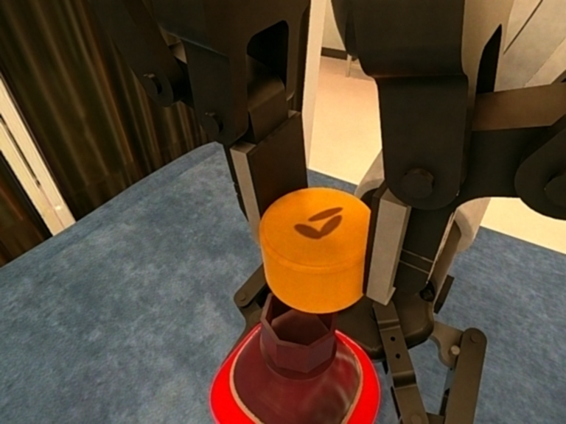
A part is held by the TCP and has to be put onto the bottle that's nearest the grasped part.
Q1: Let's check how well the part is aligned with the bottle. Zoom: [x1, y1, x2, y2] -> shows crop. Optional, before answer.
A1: [210, 200, 420, 410]
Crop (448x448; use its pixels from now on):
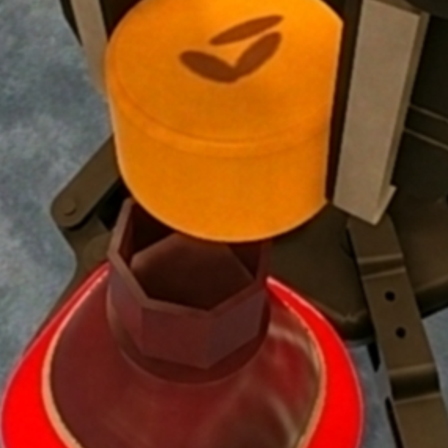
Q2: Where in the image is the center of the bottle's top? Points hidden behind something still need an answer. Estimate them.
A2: (191, 241)
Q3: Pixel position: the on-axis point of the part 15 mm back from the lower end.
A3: (229, 64)
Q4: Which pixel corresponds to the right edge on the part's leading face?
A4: (345, 147)
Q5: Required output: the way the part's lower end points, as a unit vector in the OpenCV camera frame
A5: [0.07, 0.73, 0.68]
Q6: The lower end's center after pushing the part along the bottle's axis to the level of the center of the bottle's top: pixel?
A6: (221, 223)
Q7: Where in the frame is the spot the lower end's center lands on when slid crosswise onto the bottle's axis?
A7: (196, 159)
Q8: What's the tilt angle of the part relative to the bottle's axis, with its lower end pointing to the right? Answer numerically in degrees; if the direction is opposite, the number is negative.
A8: 3.9
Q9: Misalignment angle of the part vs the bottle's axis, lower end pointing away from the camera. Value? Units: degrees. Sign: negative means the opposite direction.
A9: 3.1
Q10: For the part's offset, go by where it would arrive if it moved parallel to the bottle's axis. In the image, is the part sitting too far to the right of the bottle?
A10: Yes
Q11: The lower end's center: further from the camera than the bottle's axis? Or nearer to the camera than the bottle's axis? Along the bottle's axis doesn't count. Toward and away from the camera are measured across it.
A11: Further
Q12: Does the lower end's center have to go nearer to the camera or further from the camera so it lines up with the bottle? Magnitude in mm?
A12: Nearer, 4 mm
